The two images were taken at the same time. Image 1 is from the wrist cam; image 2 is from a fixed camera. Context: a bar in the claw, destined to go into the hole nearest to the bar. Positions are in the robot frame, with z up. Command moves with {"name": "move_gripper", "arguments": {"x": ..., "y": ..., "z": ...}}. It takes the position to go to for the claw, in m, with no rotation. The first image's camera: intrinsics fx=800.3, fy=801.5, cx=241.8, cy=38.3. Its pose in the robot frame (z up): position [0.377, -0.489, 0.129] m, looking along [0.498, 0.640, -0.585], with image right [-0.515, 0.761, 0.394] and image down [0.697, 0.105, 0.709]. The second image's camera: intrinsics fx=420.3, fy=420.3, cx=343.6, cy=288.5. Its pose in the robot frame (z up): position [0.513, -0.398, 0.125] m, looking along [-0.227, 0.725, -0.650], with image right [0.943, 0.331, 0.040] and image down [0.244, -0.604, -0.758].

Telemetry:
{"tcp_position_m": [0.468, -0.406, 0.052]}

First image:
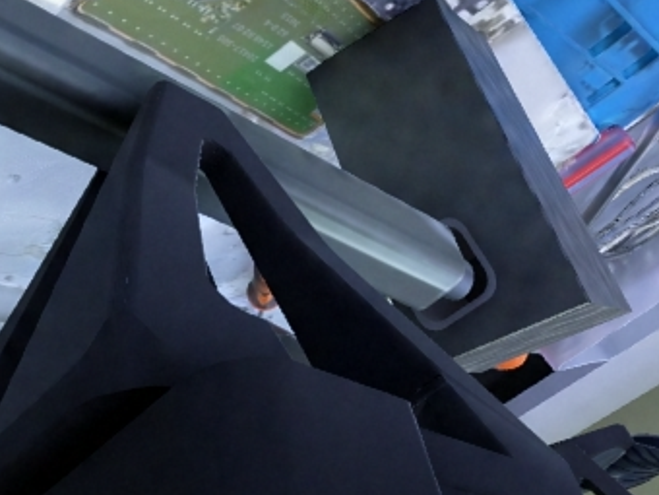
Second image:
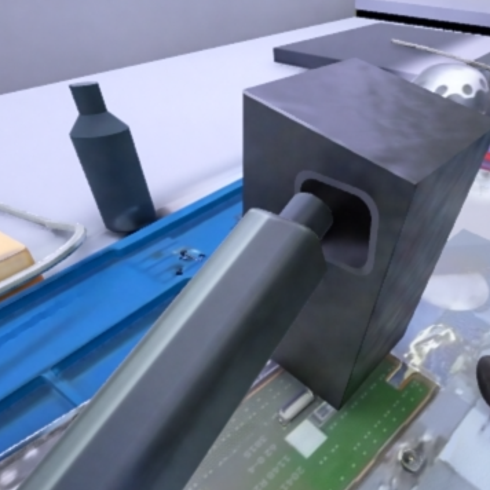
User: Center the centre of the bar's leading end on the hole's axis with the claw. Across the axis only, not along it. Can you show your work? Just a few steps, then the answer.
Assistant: Now at [0.468, -0.406, 0.052]
Move by [0.003, -0.001, -0.004]
x: 0.468 + 0.003 = 0.471
y: -0.406 - 0.001 = -0.407
z: 0.052 - 0.004 = 0.048
Final answer: {"name": "move_gripper", "arguments": {"x": 0.471, "y": -0.407, "z": 0.048}}
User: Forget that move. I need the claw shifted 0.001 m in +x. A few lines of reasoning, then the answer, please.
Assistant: Now at [0.468, -0.406, 0.052]
Move by [0.001, 0.000, 0.000]
x: 0.468 + 0.001 = 0.469
y: -0.406 + 0.000 = -0.406
z: 0.052 + 0.000 = 0.052
Final answer: {"name": "move_gripper", "arguments": {"x": 0.469, "y": -0.406, "z": 0.052}}
